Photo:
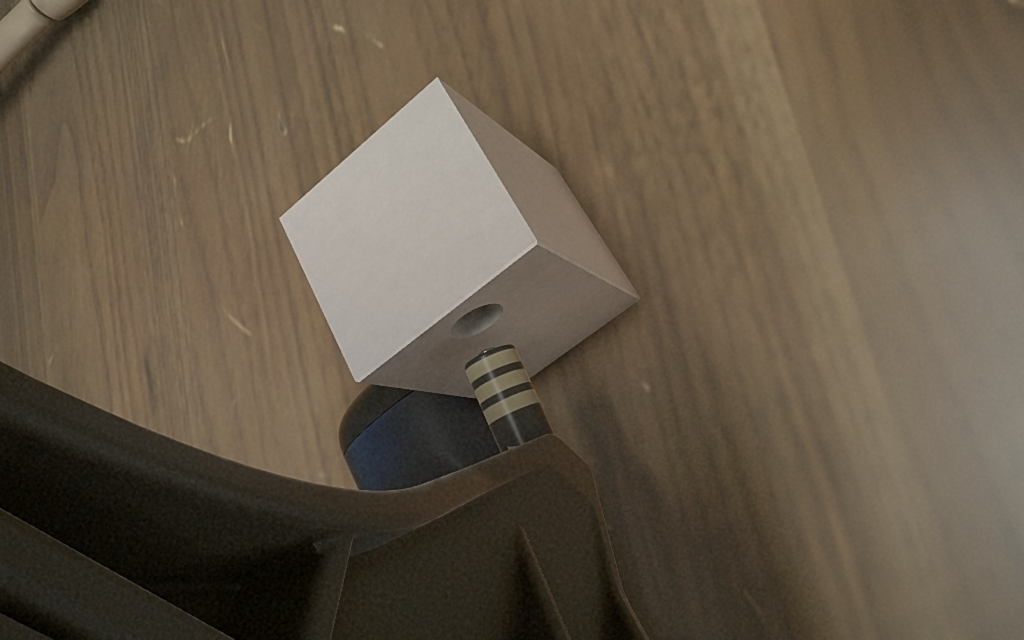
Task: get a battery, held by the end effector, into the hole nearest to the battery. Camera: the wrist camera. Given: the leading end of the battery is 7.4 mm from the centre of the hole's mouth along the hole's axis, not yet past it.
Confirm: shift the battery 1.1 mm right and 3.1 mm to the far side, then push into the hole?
No. Tilt the battery's tail end 5 deg right and 9 deg to the near side, pivoting on its leading end. Then make that move, and push it straight in.
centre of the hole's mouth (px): (476, 321)
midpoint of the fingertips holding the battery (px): (536, 465)
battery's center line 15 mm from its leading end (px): (519, 425)
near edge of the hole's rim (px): (471, 310)
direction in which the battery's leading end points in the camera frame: [-0.40, -0.89, 0.22]
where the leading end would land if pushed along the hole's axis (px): (468, 318)
